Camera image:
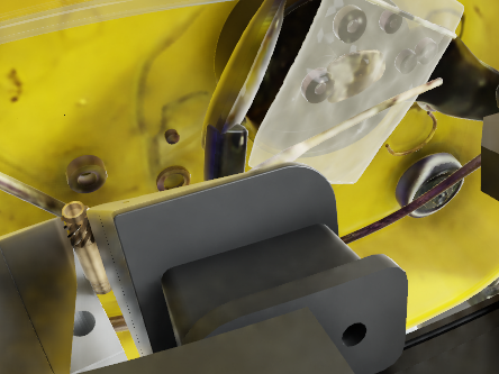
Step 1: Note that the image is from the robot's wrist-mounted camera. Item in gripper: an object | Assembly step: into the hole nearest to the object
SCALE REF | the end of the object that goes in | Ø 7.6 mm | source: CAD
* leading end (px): (102, 285)
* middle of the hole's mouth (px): (81, 323)
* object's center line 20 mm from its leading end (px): (86, 242)
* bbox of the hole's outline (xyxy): [66, 310, 95, 336]
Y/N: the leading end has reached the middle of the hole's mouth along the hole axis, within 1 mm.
yes
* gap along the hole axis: 1 mm
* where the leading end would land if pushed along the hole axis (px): (103, 286)
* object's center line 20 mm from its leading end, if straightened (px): (87, 245)
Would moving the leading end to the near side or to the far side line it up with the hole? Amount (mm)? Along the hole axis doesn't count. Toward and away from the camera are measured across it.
9 mm to the near side
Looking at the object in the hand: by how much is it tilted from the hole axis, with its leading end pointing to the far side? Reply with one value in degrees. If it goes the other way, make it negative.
-4
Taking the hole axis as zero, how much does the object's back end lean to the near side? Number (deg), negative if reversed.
-4
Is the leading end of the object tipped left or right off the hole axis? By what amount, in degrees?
0°
